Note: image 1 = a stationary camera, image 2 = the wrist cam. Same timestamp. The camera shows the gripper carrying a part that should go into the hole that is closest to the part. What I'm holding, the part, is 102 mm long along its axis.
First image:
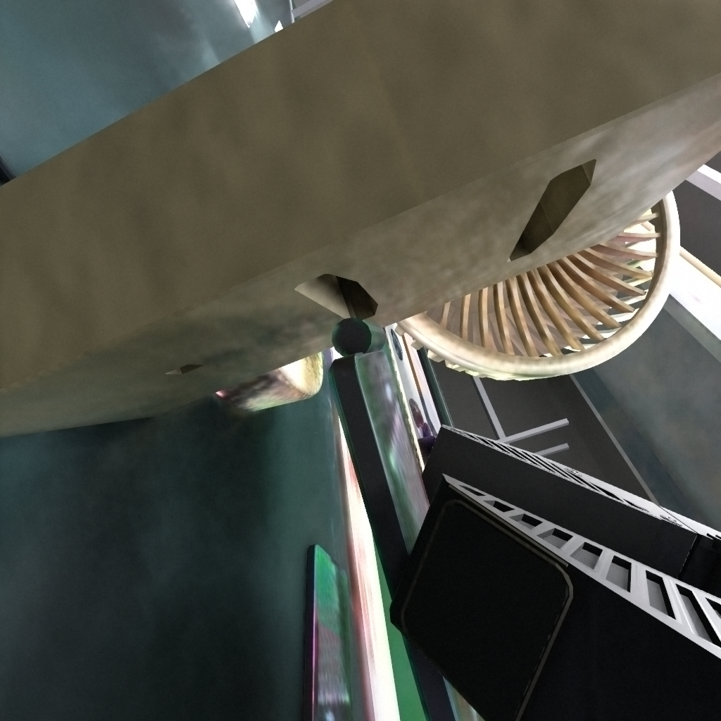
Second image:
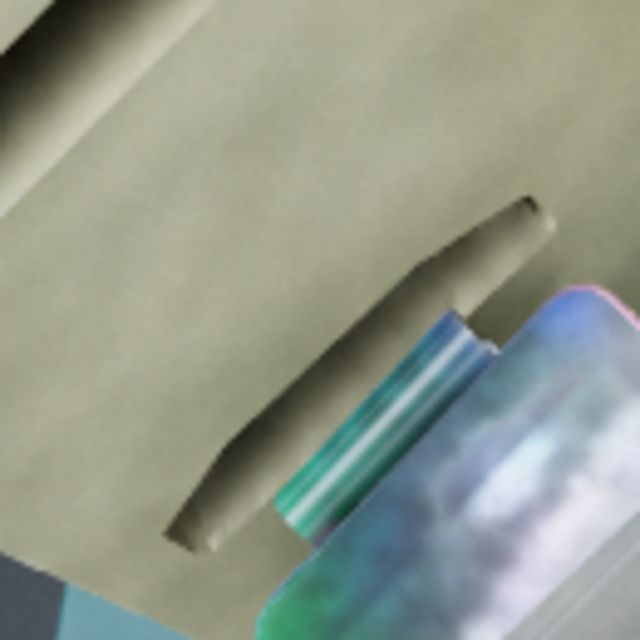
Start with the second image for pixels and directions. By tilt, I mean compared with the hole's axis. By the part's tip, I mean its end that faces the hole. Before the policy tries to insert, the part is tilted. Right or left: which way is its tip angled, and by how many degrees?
Left, 6 degrees
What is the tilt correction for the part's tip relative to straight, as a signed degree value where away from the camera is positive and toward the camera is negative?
+3°
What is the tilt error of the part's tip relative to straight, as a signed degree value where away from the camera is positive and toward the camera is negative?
-3°
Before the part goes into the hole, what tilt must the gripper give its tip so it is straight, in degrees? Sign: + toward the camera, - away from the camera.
-3°
